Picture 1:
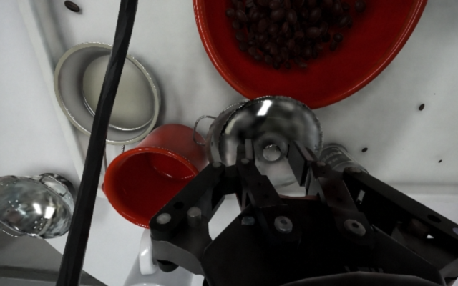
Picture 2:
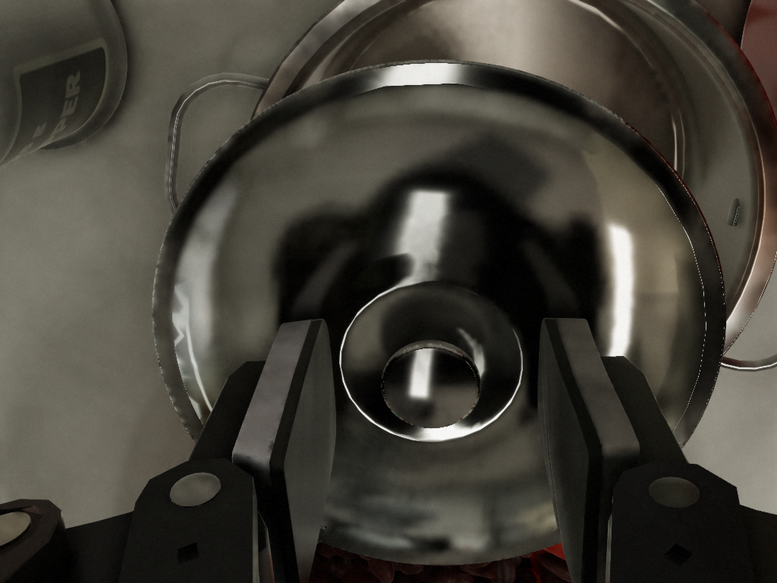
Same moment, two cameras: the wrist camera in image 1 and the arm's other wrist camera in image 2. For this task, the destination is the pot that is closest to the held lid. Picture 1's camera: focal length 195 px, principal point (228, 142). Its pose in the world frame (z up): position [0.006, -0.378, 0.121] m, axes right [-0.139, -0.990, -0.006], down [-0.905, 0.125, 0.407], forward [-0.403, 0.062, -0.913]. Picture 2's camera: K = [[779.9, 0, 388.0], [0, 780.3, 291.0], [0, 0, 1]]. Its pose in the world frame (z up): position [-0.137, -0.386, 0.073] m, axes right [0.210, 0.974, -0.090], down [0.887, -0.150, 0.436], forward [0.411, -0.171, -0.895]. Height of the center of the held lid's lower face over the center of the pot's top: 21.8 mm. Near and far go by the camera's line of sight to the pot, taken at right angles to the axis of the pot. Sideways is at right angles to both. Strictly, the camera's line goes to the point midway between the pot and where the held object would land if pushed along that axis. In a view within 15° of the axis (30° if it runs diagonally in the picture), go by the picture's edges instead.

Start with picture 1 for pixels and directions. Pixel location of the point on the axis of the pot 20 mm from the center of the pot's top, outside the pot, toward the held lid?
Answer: (255, 156)
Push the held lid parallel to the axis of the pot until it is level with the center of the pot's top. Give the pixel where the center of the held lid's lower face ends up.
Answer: (265, 138)
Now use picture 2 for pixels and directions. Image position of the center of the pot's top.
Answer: (500, 236)
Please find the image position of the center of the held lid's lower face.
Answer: (432, 349)
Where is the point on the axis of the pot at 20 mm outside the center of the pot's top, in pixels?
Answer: (504, 283)
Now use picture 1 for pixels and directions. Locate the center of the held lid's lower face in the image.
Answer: (269, 147)
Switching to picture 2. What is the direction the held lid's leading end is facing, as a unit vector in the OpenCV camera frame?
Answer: [0.07, -0.43, 0.90]
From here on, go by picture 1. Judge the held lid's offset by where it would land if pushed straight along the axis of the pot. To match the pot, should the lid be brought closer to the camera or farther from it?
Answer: Farther
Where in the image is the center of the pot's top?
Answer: (253, 147)
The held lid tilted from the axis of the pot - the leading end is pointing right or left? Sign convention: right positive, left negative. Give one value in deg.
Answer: 2
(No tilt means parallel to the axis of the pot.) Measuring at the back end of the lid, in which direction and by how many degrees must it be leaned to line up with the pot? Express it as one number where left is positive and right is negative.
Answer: -2°
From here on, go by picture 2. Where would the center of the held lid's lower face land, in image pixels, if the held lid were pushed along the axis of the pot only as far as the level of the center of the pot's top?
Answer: (436, 292)
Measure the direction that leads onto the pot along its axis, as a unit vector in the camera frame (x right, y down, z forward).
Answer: [0.09, -0.44, 0.90]
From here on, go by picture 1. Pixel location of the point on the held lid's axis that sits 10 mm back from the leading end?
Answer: (271, 152)
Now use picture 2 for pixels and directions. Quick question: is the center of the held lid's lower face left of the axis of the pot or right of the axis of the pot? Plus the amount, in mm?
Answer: left, 11.8 mm
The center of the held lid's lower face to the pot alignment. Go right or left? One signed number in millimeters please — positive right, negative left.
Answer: 11.8
